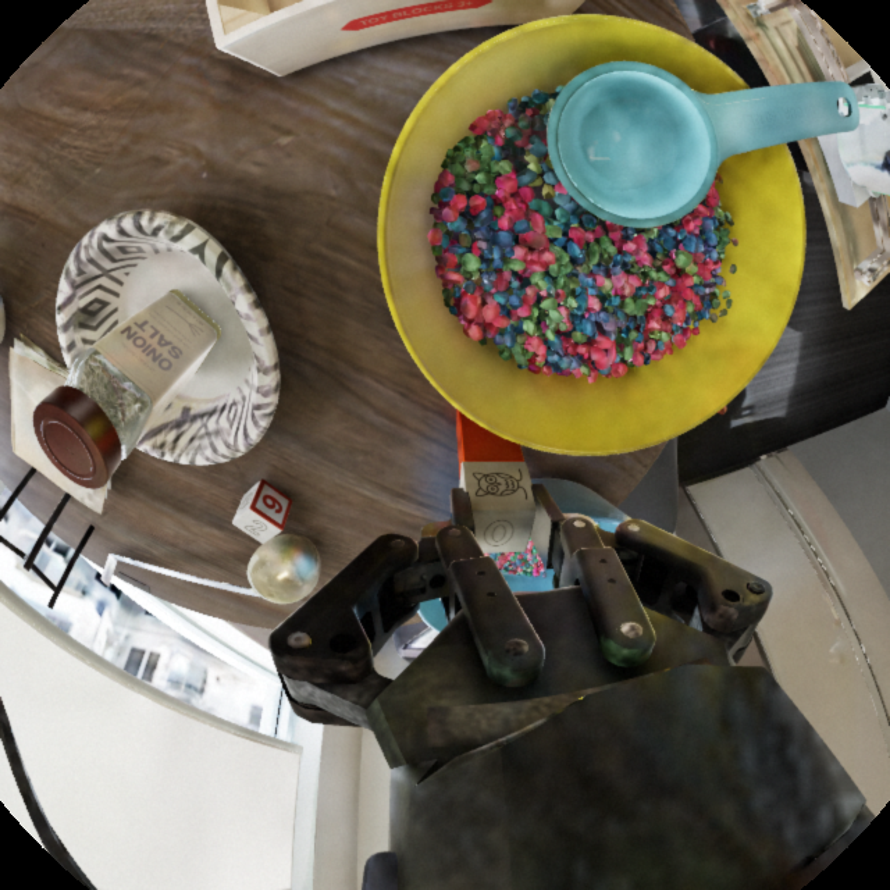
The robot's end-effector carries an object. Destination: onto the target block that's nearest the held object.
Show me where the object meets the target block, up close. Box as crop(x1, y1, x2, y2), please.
crop(400, 410, 540, 550)
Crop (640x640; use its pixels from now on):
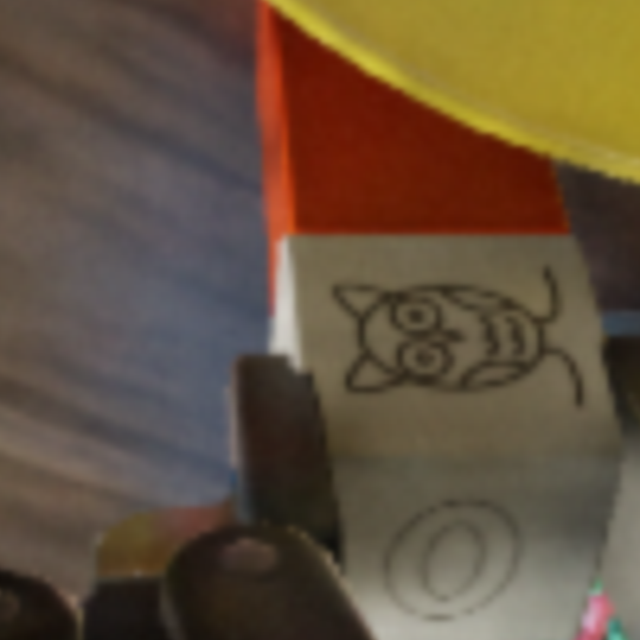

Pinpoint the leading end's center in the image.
(414, 336)

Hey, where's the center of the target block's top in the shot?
(421, 335)

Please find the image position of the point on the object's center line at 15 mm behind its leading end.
(432, 444)

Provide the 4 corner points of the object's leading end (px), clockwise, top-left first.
(280, 230), (578, 229), (531, 430), (263, 434)

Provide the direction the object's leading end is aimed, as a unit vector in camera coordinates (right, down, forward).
[-0.04, -0.63, 0.77]

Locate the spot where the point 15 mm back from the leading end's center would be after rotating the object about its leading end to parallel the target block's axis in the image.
(430, 444)

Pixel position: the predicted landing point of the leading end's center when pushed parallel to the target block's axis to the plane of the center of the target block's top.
(412, 325)

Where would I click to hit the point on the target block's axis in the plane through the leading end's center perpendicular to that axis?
(423, 347)

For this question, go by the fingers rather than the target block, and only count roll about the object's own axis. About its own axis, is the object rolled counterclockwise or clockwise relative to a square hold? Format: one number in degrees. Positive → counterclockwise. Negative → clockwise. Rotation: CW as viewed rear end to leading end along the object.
-1.6

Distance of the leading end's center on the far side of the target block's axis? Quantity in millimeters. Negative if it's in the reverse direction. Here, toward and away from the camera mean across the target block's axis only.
-1.7

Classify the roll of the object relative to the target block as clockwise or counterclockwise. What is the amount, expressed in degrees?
1.9° clockwise

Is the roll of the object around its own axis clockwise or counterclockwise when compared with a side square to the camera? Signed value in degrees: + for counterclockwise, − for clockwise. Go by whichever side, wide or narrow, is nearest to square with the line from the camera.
-13.3

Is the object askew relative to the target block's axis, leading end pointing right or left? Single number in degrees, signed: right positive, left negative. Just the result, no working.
-0.8

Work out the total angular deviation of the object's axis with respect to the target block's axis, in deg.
0.8
